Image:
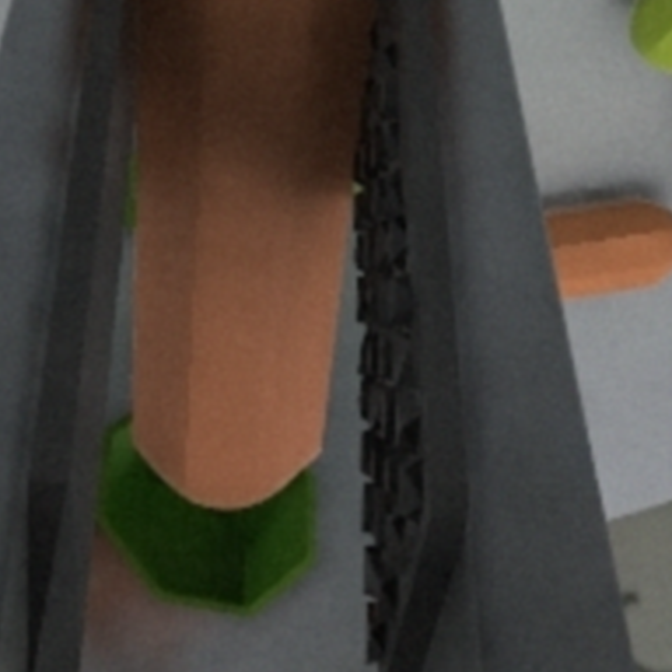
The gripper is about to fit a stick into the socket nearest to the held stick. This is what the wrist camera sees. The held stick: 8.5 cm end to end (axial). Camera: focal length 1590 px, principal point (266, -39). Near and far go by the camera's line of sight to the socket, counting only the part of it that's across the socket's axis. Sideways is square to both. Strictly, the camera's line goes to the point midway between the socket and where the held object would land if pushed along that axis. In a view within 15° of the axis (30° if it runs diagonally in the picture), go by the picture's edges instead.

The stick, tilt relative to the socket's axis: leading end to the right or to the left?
Right
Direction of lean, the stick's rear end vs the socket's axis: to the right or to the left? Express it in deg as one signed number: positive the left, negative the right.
19.8
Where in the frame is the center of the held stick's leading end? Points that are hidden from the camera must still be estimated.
(224, 460)
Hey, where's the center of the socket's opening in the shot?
(209, 496)
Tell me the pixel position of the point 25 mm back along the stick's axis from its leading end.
(237, 271)
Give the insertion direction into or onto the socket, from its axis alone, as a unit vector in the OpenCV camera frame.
[-0.36, 0.67, 0.64]
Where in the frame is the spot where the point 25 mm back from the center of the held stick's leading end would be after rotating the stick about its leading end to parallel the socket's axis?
(326, 320)
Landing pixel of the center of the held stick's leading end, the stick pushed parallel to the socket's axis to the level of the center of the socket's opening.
(209, 481)
